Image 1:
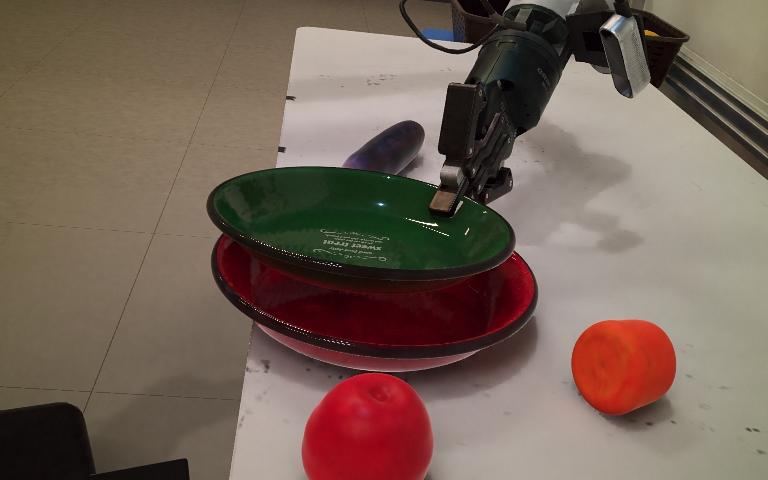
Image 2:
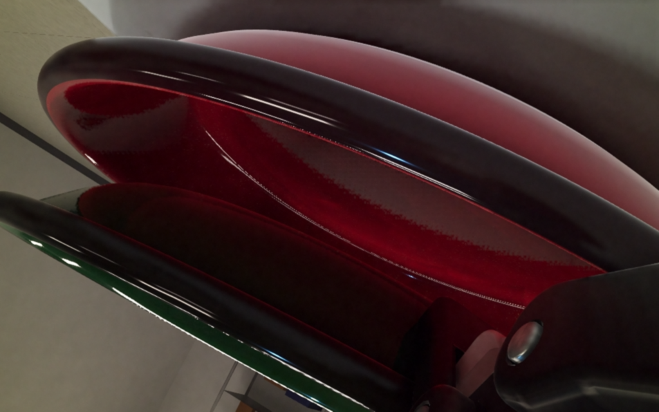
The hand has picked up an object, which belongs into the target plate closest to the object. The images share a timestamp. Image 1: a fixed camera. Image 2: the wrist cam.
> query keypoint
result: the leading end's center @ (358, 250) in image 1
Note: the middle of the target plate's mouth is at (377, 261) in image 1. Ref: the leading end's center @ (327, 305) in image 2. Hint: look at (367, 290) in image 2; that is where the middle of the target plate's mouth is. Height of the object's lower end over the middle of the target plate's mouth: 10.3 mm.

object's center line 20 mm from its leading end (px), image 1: (361, 225)
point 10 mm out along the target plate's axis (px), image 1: (378, 250)
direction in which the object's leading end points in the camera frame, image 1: [-0.13, 0.93, 0.34]
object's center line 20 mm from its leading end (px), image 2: (303, 353)
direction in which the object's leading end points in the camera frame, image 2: [0.45, -0.83, 0.34]
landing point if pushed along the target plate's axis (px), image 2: (338, 281)
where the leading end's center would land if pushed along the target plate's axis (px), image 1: (357, 262)

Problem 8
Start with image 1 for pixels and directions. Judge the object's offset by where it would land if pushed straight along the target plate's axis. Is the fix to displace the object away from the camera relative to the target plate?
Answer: Yes

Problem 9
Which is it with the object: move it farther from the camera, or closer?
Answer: Move it farther from the camera, 6 mm.

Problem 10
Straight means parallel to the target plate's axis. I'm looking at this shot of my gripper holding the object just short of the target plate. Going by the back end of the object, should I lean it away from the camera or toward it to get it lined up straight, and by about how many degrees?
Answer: Toward the camera, 4.8°

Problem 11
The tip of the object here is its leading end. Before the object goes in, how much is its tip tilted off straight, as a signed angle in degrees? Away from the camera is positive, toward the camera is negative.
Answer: -4.8°

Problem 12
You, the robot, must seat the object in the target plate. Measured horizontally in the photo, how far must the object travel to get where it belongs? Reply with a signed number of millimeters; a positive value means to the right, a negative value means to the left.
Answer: +15 mm

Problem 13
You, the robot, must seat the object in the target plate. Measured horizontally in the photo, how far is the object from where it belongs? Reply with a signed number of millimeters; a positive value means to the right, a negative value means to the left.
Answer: -15 mm

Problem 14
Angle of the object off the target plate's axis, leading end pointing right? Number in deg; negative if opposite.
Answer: -0.7

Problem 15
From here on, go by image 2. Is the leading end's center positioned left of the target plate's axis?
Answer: yes

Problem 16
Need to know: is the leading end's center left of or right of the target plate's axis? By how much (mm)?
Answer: 11 mm left

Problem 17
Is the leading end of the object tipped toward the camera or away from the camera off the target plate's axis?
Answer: away
